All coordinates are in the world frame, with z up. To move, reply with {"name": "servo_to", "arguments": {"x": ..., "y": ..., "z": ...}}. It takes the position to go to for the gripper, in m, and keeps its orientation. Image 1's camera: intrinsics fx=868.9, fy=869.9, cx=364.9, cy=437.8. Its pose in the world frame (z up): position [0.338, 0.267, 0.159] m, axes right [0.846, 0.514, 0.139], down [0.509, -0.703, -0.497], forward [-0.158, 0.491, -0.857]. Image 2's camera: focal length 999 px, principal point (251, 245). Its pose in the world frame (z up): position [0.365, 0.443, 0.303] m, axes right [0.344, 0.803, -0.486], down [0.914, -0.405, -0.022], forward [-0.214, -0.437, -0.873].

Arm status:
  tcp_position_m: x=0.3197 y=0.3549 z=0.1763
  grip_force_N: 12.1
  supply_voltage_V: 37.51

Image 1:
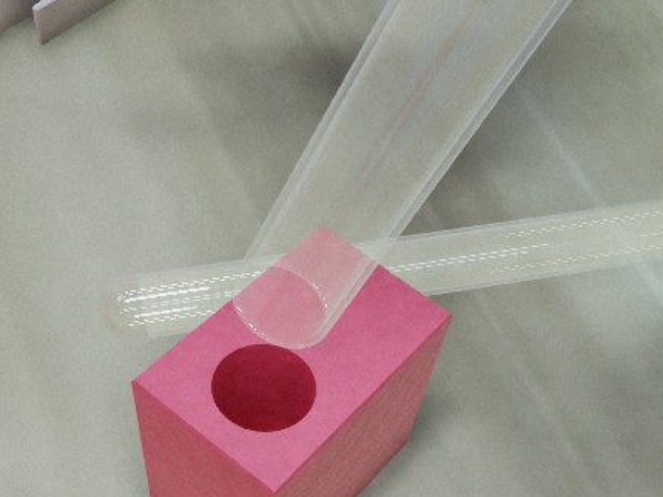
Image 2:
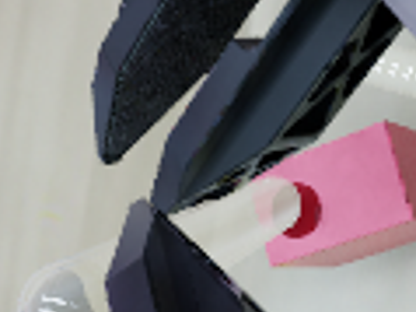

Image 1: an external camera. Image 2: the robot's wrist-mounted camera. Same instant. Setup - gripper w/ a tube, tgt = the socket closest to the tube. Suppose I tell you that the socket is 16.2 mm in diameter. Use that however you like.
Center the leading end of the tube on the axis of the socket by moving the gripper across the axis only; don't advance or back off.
{"name": "servo_to", "arguments": {"x": 0.3194, "y": 0.3525, "z": 0.1763}}
